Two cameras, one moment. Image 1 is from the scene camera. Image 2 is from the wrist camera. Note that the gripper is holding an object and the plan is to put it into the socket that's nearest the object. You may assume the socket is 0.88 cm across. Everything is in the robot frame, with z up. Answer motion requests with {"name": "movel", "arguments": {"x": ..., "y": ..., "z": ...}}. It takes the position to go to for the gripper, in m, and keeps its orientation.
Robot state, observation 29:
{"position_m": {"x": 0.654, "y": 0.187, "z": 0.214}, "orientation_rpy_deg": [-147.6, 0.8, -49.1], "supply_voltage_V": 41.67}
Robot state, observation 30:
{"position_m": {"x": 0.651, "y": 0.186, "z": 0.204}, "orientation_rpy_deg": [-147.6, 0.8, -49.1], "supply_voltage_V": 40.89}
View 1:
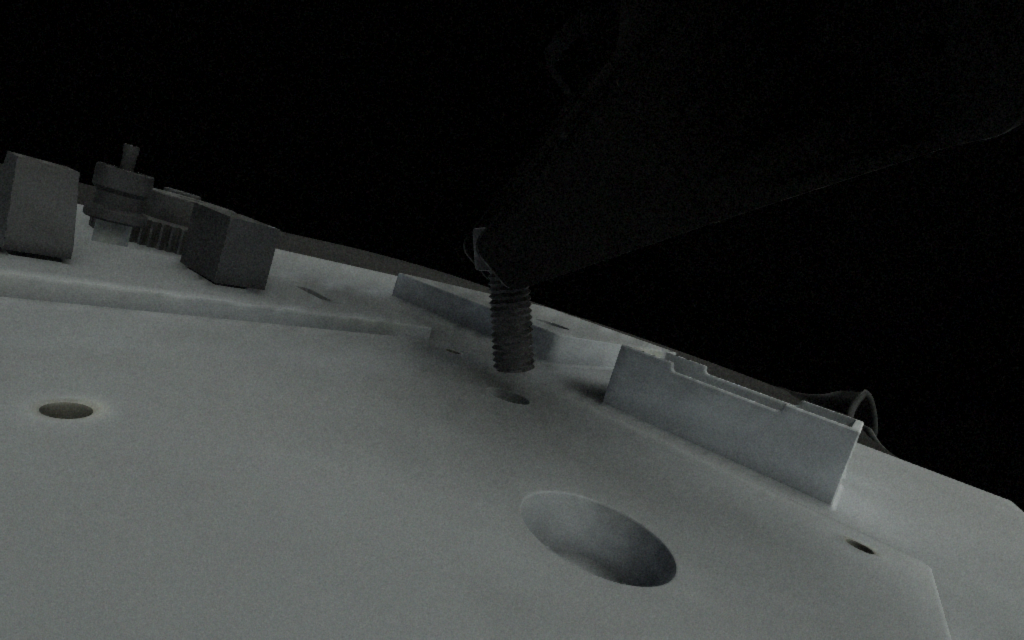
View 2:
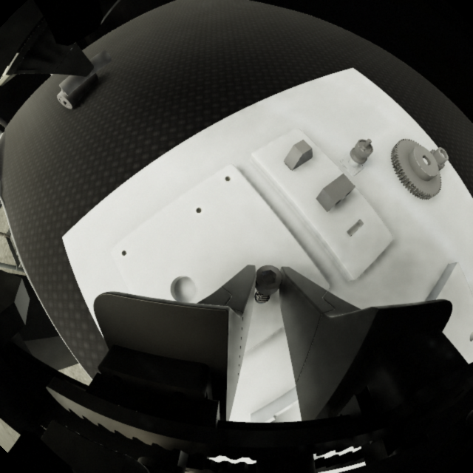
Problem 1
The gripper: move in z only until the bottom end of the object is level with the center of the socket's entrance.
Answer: {"name": "movel", "arguments": {"x": 0.651, "y": 0.186, "z": 0.198}}
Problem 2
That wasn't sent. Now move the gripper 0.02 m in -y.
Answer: {"name": "movel", "arguments": {"x": 0.651, "y": 0.166, "z": 0.204}}
